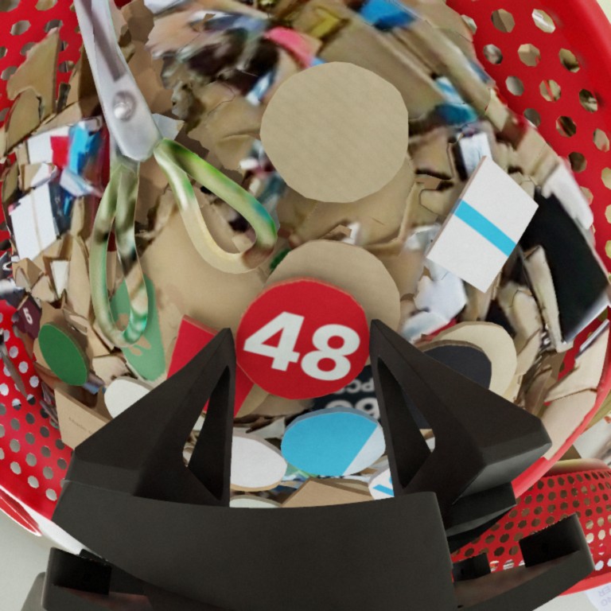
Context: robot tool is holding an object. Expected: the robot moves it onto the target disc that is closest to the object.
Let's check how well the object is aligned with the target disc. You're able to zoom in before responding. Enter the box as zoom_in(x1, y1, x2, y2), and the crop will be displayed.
zoom_in(130, 130, 480, 480)
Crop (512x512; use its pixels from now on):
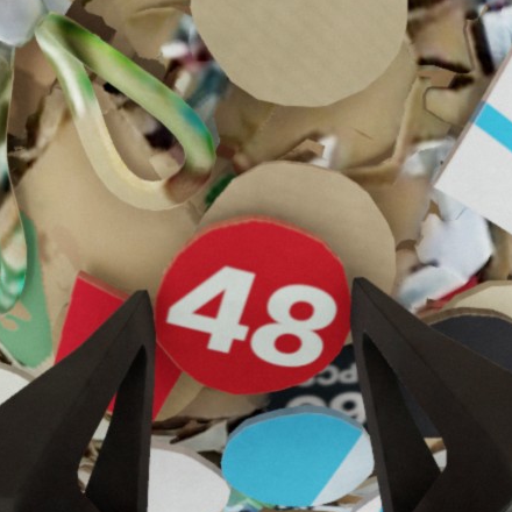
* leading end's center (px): [251, 311]
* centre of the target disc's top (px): [295, 270]
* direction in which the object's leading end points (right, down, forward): [-0.05, -0.42, 0.91]
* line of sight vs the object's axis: 32°
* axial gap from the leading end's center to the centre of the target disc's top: 6 mm
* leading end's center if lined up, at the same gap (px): [295, 280]
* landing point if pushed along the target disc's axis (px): [253, 300]
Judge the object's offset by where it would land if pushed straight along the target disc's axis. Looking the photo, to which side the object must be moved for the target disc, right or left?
Right
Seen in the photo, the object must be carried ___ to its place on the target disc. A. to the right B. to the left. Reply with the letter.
A
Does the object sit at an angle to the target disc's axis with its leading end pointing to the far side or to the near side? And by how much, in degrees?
0°
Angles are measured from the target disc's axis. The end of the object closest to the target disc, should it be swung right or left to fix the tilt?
It should be swung right.
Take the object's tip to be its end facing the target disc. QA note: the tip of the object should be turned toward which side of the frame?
Right
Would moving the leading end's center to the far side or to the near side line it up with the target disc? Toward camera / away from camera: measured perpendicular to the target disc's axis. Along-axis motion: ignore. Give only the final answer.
near side
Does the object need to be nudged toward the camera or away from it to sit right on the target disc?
Toward it
